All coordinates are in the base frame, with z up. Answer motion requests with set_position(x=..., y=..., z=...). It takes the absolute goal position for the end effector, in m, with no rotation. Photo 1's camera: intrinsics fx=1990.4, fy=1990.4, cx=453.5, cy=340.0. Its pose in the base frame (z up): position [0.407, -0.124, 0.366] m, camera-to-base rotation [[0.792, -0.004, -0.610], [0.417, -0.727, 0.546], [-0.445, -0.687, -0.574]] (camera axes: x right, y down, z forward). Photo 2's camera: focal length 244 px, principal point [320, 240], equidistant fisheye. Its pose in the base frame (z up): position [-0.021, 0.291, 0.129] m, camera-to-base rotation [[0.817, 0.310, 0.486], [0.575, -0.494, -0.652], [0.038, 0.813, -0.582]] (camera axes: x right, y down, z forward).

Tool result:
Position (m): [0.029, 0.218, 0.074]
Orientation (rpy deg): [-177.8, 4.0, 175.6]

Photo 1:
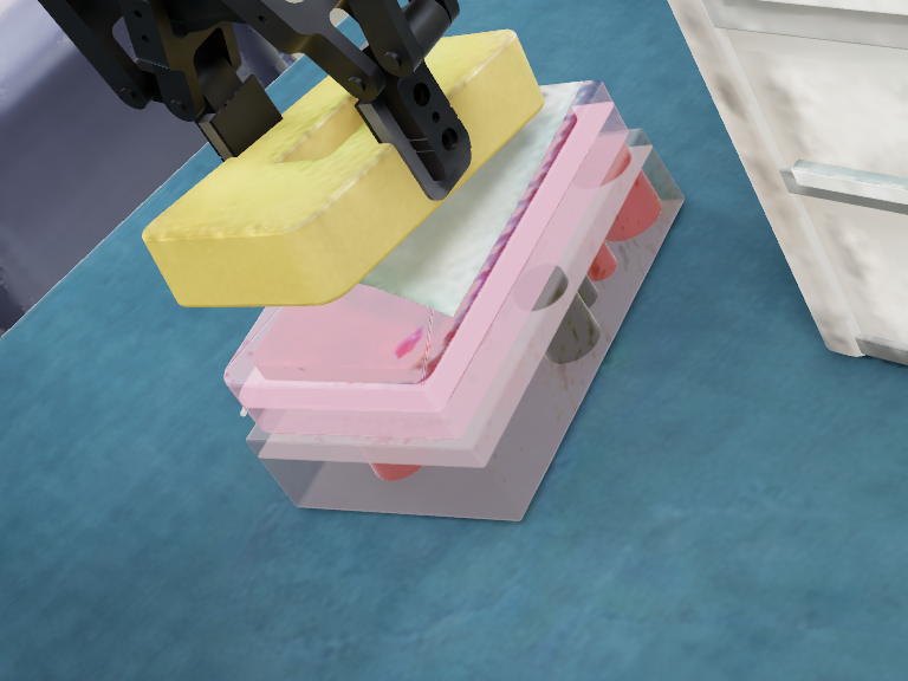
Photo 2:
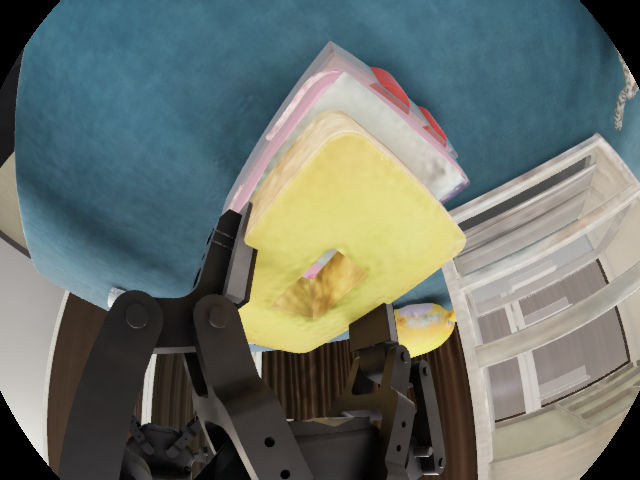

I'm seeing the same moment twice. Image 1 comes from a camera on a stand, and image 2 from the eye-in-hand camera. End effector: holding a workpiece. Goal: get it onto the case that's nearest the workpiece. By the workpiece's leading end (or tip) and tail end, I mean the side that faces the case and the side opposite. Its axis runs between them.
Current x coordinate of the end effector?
0.029
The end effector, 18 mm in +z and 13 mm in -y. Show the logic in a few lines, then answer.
Now at [0.029, 0.218, 0.074]
Move by [0.000, -0.013, 0.018]
x: 0.029 + 0.000 = 0.029
y: 0.218 - 0.013 = 0.205
z: 0.074 + 0.018 = 0.092
Answer: set_position(x=0.029, y=0.205, z=0.092)
